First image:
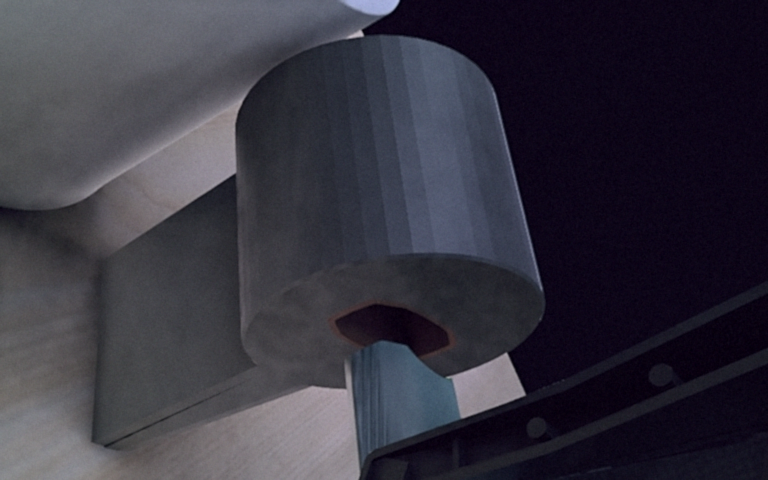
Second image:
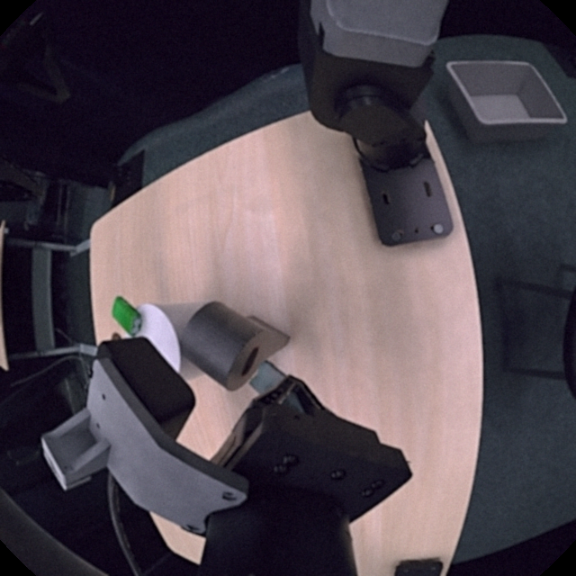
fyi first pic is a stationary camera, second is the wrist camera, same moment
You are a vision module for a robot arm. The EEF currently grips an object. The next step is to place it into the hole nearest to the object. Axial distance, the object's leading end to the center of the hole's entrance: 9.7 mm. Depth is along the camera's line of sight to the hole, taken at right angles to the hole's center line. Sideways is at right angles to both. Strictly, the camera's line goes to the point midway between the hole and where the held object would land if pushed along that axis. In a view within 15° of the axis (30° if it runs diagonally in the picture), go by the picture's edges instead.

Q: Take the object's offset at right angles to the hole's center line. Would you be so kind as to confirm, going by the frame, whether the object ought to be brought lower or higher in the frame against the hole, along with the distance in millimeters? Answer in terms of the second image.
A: Higher, 3 mm
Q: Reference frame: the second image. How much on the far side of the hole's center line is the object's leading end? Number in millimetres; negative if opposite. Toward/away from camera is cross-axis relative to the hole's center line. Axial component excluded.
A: 0
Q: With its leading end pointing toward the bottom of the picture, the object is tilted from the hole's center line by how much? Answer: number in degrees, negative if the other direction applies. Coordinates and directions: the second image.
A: -9
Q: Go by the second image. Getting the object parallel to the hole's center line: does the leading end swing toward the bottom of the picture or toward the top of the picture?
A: down
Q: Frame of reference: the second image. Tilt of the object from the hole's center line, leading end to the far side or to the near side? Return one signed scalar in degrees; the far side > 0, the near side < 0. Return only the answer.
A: 1
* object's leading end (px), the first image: (401, 375)
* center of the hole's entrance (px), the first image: (395, 333)
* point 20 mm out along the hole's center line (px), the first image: (409, 438)
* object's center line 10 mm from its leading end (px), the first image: (409, 426)
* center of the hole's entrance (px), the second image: (250, 361)
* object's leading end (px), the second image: (258, 371)
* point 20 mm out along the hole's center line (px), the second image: (271, 375)
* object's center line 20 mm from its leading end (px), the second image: (277, 389)
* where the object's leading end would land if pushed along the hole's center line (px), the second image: (247, 365)
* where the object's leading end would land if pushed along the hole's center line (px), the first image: (395, 326)
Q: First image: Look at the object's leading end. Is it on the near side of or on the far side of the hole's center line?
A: near side
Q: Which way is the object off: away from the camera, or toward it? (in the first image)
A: toward
